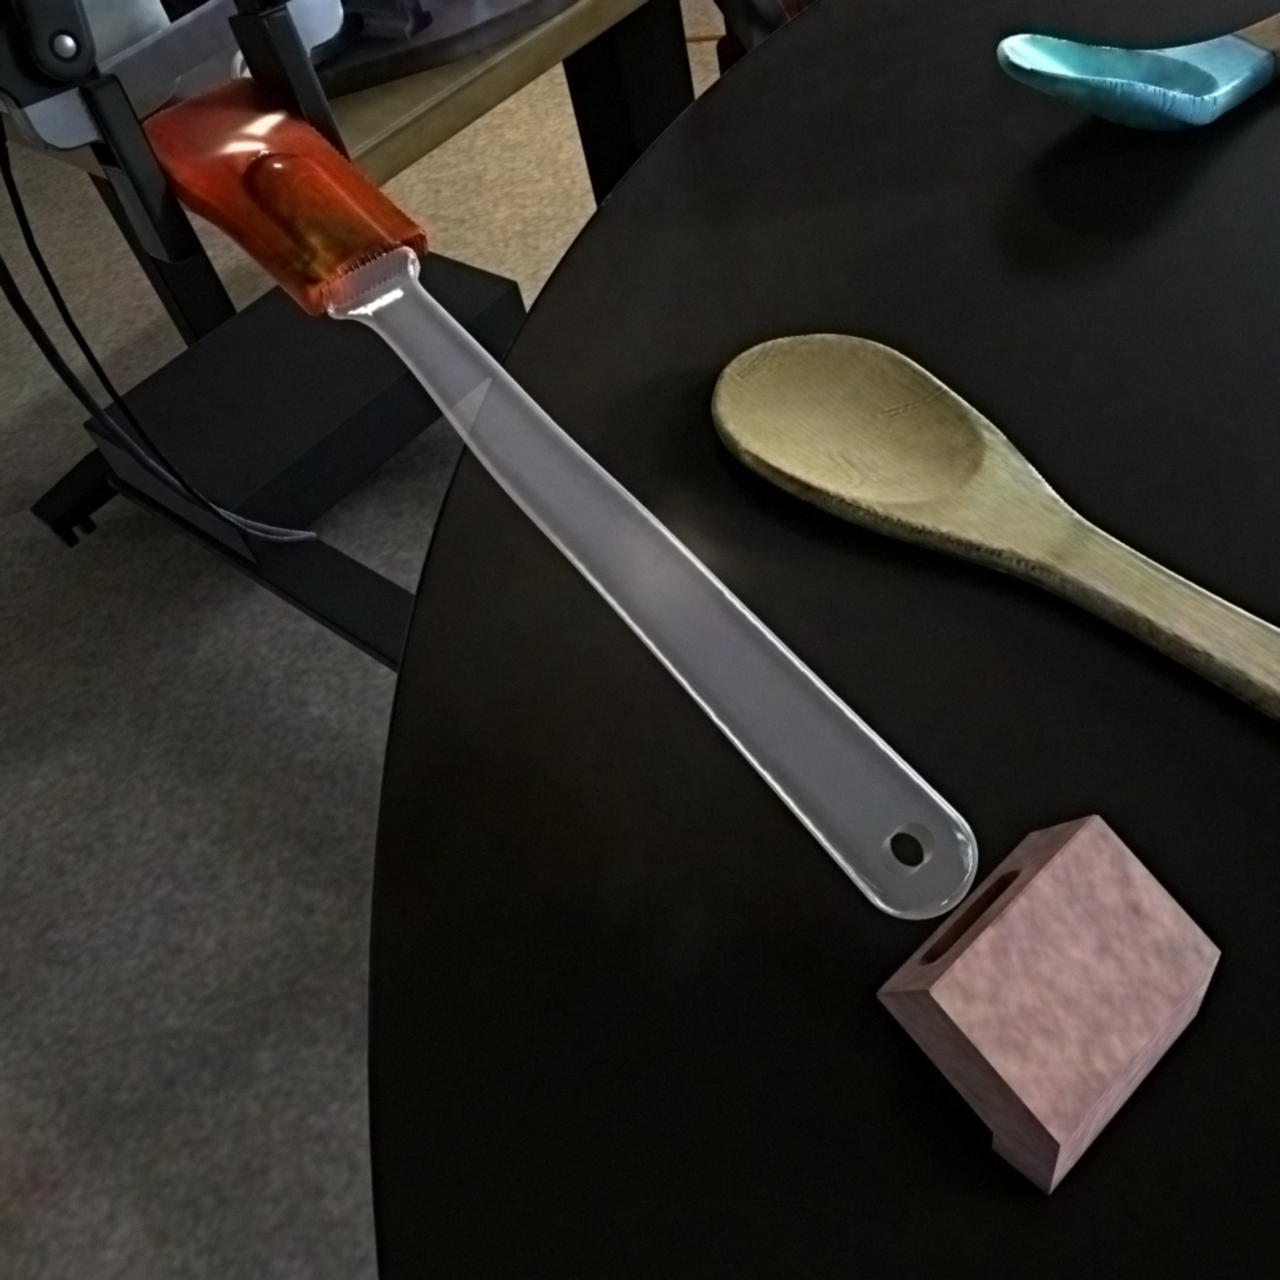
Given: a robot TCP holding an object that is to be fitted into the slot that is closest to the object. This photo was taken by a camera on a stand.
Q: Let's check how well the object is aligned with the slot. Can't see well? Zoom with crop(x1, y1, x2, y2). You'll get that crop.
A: crop(660, 530, 1120, 990)
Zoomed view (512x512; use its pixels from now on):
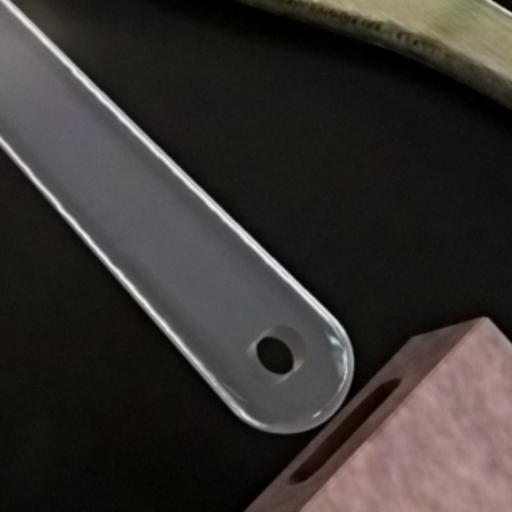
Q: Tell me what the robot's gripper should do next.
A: Swing the object's back end 3 degrees to the right and 10 degrees nearer to the camera, pivoting on its leading end. Twist it 3 degrees anticlockwise, as seen from its back end. Then slide it straight in.
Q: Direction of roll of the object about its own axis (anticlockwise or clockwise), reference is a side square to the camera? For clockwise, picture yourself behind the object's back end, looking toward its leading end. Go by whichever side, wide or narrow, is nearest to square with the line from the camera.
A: Anticlockwise
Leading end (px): (332,414)
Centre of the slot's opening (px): (344,430)
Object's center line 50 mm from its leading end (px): (105,181)
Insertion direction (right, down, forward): [0.65, 0.75, -0.10]
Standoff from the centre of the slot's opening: 2.9 mm
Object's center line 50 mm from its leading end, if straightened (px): (115,165)
